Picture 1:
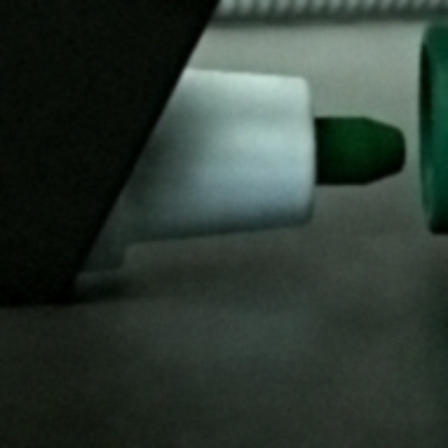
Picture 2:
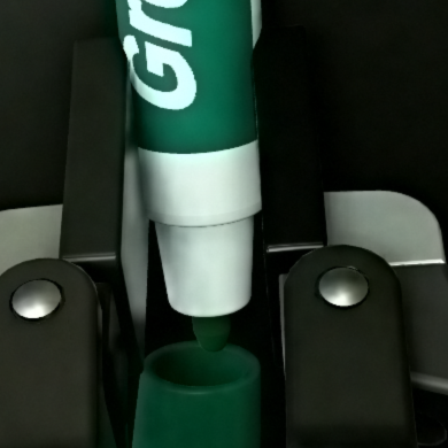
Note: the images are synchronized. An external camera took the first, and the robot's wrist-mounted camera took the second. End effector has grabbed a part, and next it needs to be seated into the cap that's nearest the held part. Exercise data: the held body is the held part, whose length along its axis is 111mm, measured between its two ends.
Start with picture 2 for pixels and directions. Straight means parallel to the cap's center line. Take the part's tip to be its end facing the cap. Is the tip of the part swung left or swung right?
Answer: It's swung right.
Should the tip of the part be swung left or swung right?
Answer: It should be swung left.
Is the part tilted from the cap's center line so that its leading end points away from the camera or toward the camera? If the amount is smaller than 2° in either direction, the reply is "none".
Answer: none
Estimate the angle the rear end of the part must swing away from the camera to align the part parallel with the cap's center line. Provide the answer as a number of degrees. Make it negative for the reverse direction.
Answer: 1
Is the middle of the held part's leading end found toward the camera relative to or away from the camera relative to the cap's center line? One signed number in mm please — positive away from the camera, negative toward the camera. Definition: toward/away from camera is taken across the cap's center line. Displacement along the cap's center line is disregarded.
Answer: 1.7
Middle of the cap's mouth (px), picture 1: (427, 128)
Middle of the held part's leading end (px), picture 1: (403, 150)
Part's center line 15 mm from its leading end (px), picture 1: (202, 153)
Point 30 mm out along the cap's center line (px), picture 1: (14, 138)
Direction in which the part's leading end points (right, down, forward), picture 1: [0.98, -0.02, 0.19]
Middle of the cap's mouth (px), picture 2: (200, 364)
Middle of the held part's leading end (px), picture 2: (213, 347)
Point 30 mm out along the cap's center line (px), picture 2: (200, 152)
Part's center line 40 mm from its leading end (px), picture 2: (192, 60)
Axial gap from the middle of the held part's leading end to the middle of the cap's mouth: 1.7 mm
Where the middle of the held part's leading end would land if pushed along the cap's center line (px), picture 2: (213, 359)
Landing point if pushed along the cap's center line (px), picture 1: (426, 149)
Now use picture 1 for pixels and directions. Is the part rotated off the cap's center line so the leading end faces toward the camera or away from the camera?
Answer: Away
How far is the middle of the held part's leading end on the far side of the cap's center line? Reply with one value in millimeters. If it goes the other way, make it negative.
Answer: 1.9
